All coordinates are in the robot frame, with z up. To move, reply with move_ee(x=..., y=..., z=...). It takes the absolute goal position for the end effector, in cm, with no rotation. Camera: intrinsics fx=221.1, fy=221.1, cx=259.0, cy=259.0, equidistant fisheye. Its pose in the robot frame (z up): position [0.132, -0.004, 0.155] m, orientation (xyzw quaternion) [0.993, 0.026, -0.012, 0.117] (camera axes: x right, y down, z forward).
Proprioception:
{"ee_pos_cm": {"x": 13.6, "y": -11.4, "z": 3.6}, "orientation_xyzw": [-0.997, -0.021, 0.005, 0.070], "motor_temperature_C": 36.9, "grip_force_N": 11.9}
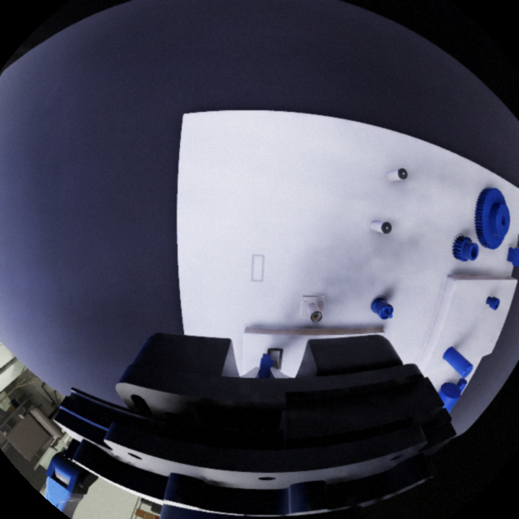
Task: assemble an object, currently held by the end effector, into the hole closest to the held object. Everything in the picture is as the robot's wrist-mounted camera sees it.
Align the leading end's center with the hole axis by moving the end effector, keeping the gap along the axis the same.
move_ee(x=14.4, y=-11.4, z=3.6)

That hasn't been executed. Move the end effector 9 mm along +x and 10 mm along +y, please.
move_ee(x=14.5, y=-10.4, z=3.6)
